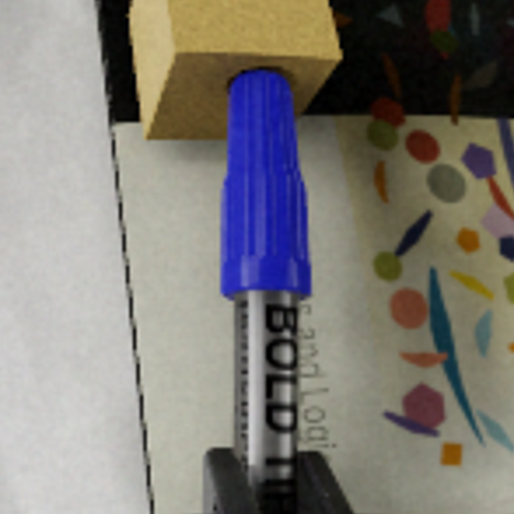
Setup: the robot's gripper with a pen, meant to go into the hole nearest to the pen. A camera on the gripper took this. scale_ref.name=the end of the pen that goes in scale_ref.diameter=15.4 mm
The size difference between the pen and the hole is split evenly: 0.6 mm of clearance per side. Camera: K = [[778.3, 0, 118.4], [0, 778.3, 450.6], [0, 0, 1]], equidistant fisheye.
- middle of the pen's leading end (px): (260, 82)
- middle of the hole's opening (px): (261, 84)
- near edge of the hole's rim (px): (257, 66)
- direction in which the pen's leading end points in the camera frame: [0.01, -1.00, -0.02]
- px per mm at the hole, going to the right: 4.3
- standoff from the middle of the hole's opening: 0.16 cm
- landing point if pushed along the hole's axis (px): (259, 76)
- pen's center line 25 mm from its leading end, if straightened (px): (277, 181)

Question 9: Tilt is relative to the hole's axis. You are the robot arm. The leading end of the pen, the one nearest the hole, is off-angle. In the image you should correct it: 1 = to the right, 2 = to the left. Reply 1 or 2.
2

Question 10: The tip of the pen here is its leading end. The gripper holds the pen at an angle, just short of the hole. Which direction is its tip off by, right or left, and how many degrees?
Right, 7 degrees

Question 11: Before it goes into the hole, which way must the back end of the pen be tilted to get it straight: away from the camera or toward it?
The back end must be tilted 3° toward the camera.

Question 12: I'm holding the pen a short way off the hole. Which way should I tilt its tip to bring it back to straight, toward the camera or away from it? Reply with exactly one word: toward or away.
away

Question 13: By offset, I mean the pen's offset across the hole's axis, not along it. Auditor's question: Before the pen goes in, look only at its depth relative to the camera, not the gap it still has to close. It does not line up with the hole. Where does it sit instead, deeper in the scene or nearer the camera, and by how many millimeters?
Nearer the camera, 4.0 mm
